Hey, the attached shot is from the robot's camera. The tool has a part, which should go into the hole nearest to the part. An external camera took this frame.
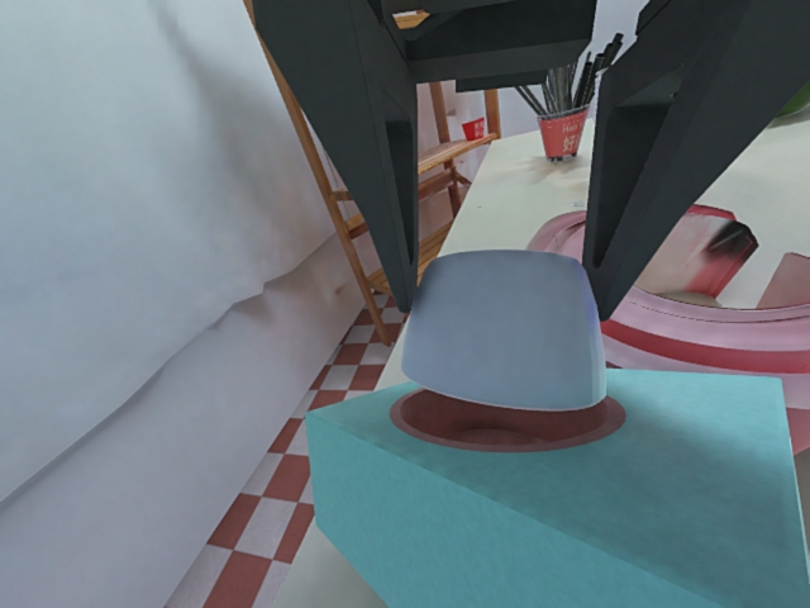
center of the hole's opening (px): [492, 399]
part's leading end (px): [491, 377]
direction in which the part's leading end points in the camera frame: [-0.06, 1.00, -0.01]
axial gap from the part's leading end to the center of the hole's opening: 0.75 cm
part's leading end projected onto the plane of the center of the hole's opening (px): [494, 399]
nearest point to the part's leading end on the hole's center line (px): [490, 377]
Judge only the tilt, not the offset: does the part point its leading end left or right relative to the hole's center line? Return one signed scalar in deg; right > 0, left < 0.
-9.8
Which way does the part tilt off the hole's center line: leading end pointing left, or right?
left
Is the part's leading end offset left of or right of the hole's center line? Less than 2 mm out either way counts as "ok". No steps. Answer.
ok
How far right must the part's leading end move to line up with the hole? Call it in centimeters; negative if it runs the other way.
-0.05
